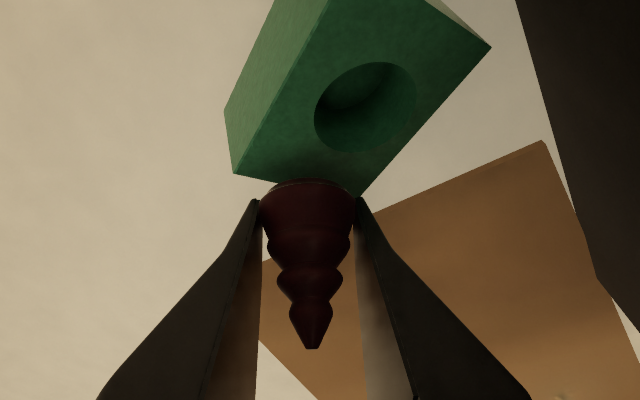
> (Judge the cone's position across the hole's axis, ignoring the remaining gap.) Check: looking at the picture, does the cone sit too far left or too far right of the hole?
Too far left
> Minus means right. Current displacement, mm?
29.4 mm
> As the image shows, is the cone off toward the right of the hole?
No
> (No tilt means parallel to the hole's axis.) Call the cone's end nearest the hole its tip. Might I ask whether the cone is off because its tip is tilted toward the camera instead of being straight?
Yes
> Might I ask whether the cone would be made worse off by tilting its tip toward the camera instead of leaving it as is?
Yes
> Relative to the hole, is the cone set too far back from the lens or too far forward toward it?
Too far back from the lens, 16.6 mm.
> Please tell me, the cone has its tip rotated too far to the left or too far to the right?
Too far to the right.
